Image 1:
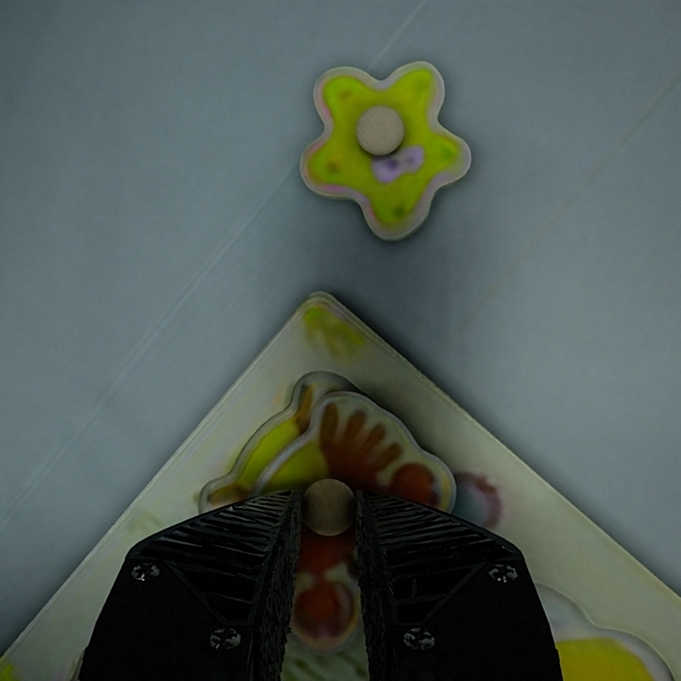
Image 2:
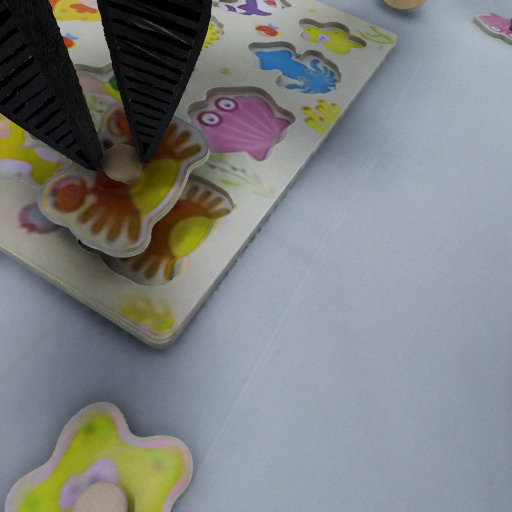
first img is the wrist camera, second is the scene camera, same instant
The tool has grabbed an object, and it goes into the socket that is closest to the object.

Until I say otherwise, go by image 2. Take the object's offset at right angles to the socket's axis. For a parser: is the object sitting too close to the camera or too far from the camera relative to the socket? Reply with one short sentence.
It is too far from the camera.
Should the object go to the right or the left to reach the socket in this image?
The right
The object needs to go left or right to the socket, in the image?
Right
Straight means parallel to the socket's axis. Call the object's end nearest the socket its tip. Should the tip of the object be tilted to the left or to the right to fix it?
The tip should be tilted to the left.
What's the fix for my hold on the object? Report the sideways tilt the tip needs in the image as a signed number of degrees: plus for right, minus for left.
-10.2°
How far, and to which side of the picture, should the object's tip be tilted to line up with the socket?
10.2° to the left
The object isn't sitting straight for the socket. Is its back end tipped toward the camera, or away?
Toward
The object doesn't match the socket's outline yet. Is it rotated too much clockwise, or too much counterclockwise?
It's rotated too much counterclockwise.
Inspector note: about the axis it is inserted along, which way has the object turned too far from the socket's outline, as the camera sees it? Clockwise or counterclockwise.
counterclockwise
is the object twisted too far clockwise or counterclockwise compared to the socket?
counterclockwise
